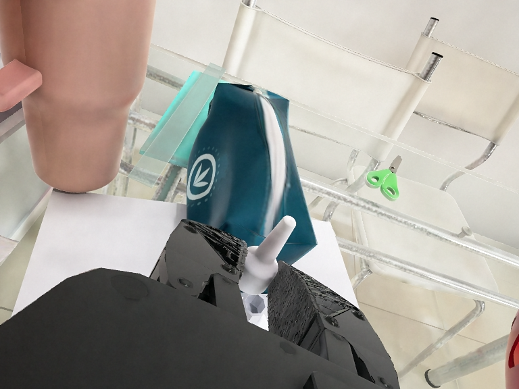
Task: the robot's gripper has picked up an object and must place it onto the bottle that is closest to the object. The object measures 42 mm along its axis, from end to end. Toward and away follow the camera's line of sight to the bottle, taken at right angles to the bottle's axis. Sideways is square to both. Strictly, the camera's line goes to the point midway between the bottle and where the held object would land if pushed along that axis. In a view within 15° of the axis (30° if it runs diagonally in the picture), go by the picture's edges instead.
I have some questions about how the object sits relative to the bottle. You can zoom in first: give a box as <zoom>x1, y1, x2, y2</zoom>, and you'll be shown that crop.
<zoom>150, 200, 300, 350</zoom>
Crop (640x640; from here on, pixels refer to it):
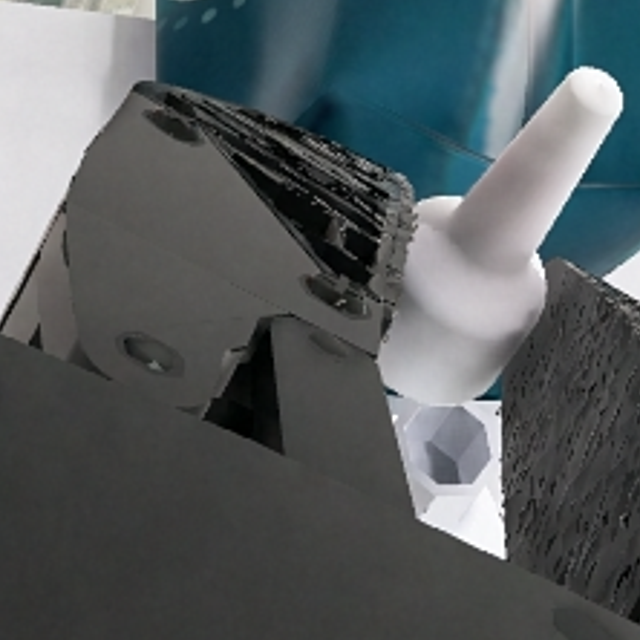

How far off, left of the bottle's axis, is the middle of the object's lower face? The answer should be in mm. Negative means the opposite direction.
9.9

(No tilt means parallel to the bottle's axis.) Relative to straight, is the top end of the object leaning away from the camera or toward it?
It leans 10 degrees away from the camera.

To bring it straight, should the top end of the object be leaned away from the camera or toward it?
Lean it 10 degrees toward the camera.

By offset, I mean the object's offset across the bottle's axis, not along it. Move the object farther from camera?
Yes

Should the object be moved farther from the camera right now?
Yes

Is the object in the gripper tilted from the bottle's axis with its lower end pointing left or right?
left

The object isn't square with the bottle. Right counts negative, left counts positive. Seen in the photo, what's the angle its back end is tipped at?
-2°
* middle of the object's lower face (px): (418, 336)
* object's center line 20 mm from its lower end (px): (498, 226)
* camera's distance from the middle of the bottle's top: 20.0 cm
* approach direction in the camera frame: [-0.33, 0.65, 0.68]
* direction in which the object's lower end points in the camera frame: [-0.44, 0.71, 0.54]
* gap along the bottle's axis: 23.6 mm
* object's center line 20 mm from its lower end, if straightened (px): (478, 242)
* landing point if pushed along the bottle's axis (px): (360, 430)
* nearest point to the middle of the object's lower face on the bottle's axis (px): (514, 352)
